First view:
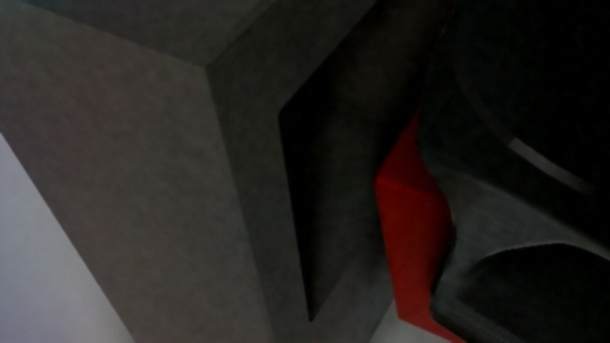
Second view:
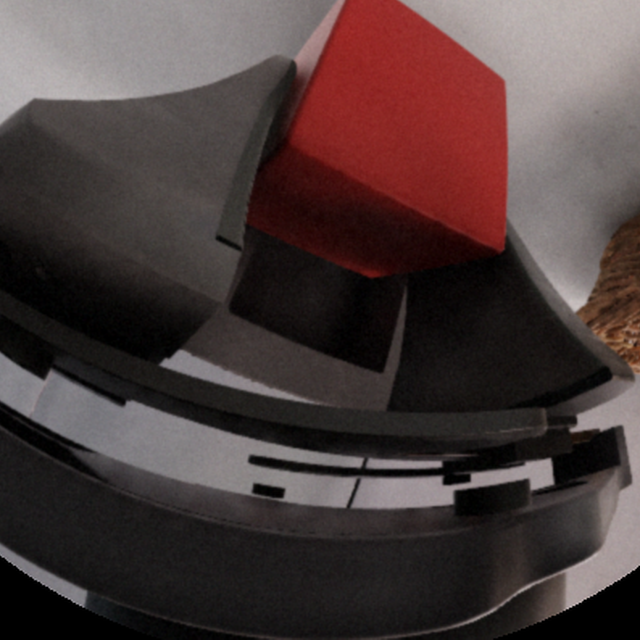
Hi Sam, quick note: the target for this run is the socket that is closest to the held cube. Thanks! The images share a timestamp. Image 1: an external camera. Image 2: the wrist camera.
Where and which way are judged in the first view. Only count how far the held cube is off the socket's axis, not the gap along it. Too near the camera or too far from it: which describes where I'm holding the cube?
Too far from it.
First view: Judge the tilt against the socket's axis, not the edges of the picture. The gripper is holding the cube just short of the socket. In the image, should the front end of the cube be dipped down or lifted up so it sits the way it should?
up
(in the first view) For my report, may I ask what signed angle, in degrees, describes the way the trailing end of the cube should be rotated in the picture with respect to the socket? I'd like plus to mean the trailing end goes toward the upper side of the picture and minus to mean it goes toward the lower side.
-4°
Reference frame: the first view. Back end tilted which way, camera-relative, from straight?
Toward the camera.
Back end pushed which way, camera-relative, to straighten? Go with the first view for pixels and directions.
Away from the camera.
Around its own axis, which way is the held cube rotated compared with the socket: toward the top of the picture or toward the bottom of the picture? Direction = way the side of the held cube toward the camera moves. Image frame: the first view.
down
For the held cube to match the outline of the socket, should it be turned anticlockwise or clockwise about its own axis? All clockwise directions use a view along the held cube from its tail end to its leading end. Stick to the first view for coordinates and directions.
clockwise
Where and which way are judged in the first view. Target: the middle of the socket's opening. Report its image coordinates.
[378, 130]
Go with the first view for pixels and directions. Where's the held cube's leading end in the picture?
[438, 165]
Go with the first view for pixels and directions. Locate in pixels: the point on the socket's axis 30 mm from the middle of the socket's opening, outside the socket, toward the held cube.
[560, 196]
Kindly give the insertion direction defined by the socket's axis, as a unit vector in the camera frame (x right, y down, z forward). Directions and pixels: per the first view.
[-0.85, -0.35, 0.39]
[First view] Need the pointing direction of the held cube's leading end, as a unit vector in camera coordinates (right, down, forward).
[-0.84, -0.29, 0.45]
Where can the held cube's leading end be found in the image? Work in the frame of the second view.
[324, 174]
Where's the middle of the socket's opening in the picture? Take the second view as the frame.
[338, 268]
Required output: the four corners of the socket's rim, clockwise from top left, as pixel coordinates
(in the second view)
[295, 159], [417, 232], [383, 374], [225, 311]
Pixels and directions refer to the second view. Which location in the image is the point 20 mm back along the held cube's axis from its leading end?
[358, 150]
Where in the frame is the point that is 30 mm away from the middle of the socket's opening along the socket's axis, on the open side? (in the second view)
[403, 245]
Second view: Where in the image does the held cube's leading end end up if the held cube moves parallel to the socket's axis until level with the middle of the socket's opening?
[316, 180]
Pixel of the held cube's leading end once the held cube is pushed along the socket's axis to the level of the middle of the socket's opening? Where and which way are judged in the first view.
[414, 156]
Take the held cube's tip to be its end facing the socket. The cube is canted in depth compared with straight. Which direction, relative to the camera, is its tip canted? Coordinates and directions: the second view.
Away from the camera
